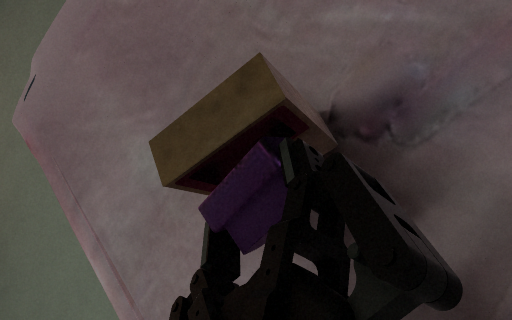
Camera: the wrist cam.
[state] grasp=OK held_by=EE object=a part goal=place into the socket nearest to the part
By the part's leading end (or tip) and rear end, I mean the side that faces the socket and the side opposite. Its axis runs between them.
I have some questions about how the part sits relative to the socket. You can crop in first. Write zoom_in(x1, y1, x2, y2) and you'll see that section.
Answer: zoom_in(90, 0, 340, 250)
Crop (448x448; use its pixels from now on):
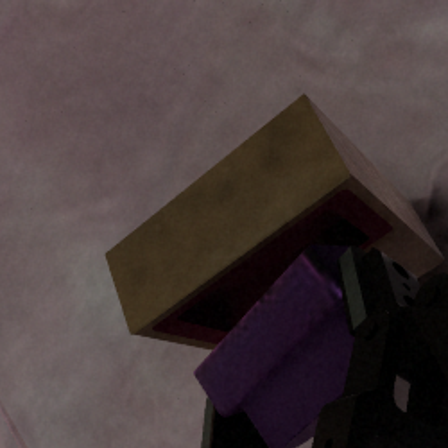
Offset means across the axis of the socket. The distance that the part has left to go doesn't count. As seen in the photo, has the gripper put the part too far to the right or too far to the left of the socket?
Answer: It has put it too far to the left.
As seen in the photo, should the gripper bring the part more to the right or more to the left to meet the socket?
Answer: It should bring it more to the right.
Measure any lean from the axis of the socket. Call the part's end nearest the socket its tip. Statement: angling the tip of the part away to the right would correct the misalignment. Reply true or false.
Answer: true
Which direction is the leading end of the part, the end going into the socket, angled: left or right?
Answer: left
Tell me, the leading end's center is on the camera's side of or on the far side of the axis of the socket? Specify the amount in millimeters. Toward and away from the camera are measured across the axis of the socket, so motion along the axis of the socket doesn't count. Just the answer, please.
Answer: 0.6 mm to the far side
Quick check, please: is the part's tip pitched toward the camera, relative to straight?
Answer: Yes
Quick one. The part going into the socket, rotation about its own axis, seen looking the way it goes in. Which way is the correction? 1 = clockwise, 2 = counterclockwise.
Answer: 1
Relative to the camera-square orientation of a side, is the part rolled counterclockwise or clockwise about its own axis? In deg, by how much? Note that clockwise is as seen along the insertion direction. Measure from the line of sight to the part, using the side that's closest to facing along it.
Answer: 30° counterclockwise
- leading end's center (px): [274, 310]
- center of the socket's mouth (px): [274, 277]
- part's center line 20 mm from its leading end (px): [309, 357]
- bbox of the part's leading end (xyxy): [190, 243, 358, 374]
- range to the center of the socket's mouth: 20.5 cm
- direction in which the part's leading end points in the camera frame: [-0.57, -0.75, 0.34]
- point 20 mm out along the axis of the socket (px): [297, 327]
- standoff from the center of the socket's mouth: 10.7 mm
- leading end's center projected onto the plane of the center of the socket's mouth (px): [262, 284]
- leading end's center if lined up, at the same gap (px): [286, 303]
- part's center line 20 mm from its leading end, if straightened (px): [297, 362]
